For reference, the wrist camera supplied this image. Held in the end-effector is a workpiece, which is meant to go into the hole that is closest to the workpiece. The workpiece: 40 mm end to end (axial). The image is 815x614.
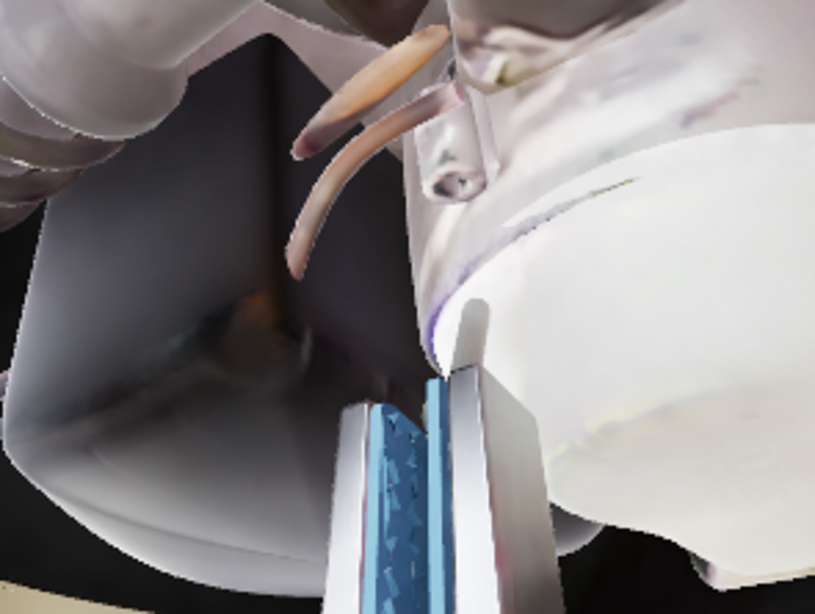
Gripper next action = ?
Swing the workpiece's rear end 10° right and 33° away from the camera, pivoting on its leading end. Shift the workpiece 1 mm left and 1 mm toward the camera. Then guide it straight in.
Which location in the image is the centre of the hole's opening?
(455, 187)
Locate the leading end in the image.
(477, 308)
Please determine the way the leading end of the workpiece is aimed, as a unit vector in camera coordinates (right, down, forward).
[0.18, -0.37, 0.91]
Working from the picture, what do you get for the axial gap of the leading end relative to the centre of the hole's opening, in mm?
30 mm
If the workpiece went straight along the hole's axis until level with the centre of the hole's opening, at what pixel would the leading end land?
(458, 188)
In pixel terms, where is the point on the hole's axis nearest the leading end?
(474, 307)
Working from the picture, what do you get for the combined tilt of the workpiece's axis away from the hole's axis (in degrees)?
34°
